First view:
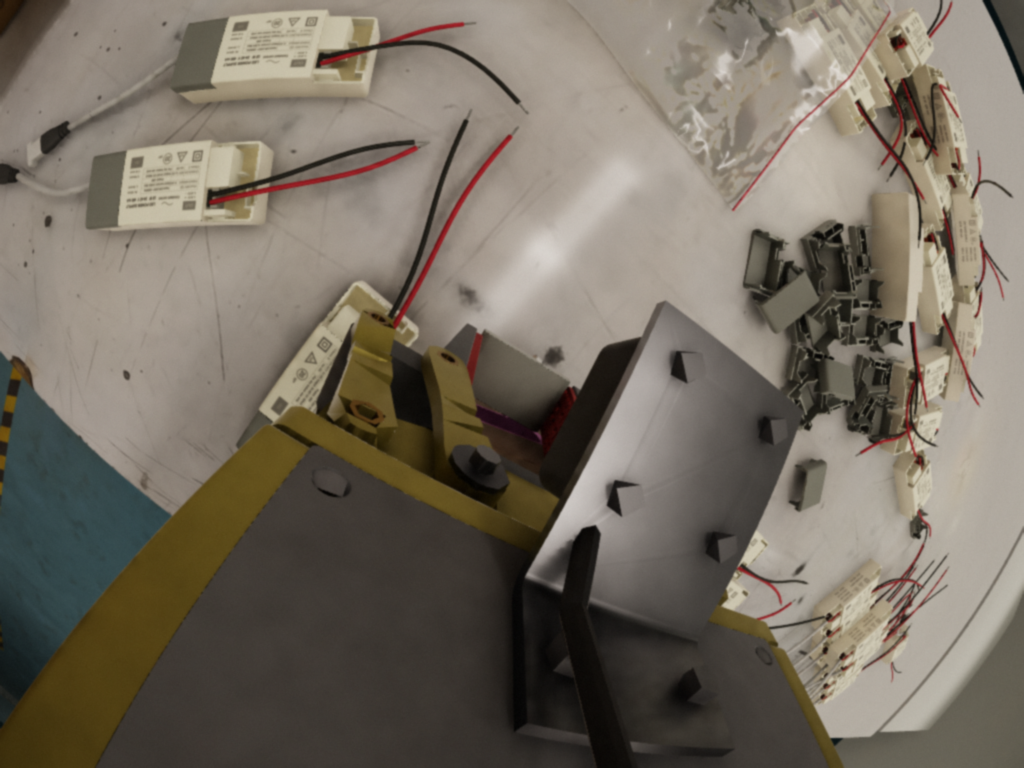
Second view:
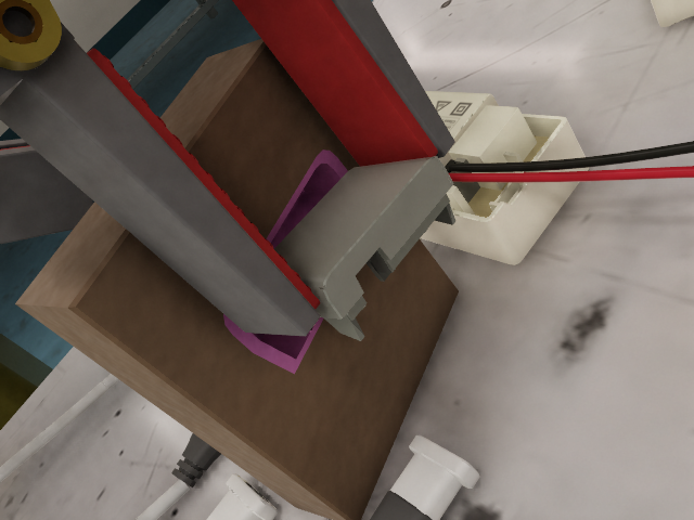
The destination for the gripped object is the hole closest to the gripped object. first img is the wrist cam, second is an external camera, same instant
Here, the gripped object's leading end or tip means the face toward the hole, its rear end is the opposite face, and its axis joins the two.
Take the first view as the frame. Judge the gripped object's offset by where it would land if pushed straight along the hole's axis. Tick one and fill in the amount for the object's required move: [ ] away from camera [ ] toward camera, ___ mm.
Away from camera, 2.9 mm
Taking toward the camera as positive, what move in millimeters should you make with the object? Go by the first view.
-2.9 mm
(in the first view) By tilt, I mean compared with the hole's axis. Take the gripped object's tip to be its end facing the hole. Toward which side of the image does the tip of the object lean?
Left
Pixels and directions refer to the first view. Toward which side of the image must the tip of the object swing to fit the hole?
Right
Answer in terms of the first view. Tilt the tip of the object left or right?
Right
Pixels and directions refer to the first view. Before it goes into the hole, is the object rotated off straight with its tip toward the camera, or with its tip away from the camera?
It's rotated with its tip away from the camera.
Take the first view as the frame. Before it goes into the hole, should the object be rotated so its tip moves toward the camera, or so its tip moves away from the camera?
It should be rotated so its tip moves toward the camera.
